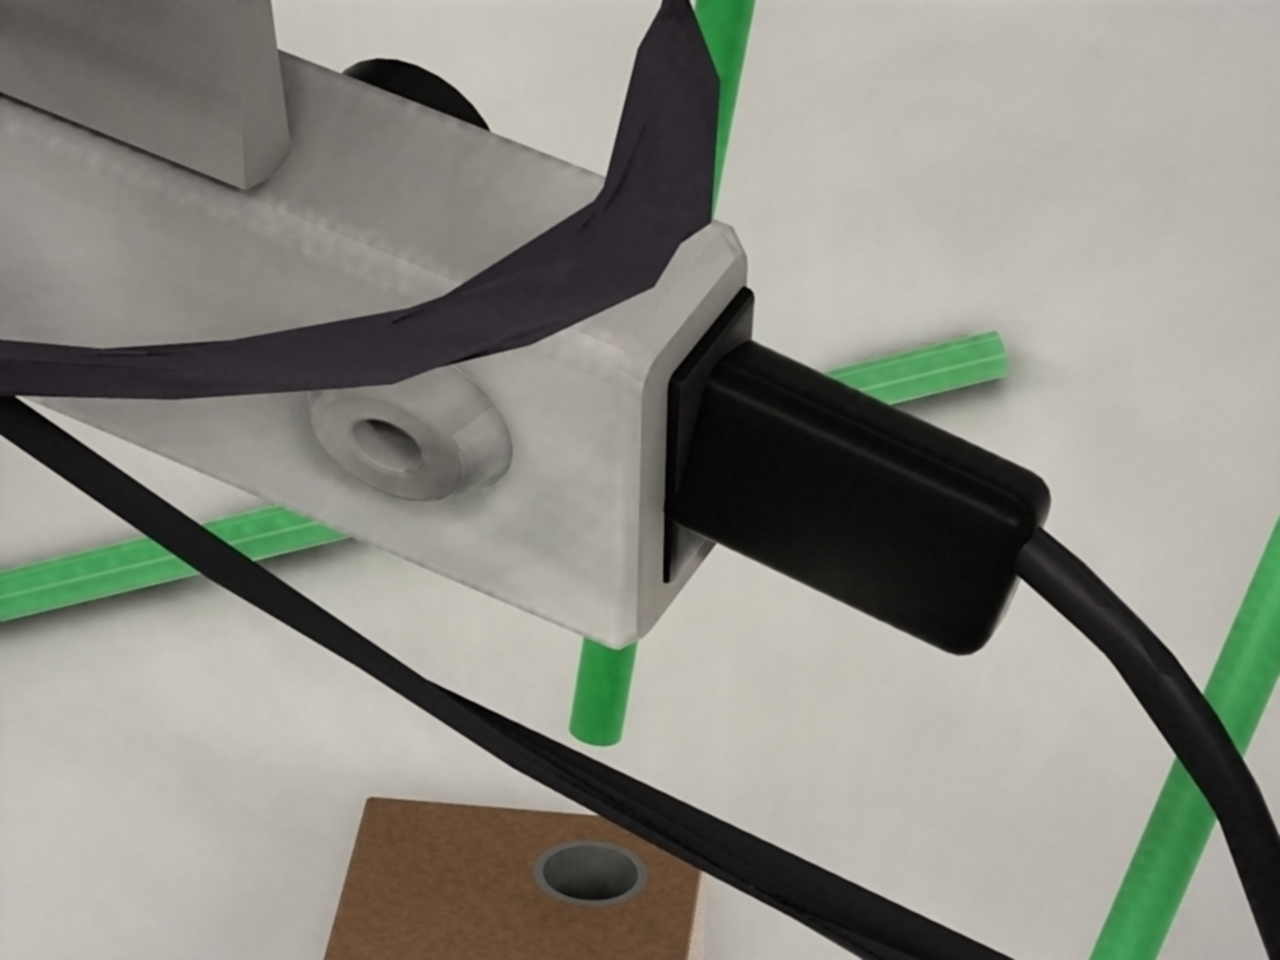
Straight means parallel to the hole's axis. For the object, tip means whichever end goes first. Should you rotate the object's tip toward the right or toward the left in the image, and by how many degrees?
Toward the right, 8°

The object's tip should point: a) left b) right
b

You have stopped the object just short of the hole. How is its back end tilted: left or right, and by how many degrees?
Right, 8°

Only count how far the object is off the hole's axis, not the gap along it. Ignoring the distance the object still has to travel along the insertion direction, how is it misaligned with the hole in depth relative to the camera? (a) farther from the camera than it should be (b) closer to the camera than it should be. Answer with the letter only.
a

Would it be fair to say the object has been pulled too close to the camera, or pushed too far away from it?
pushed
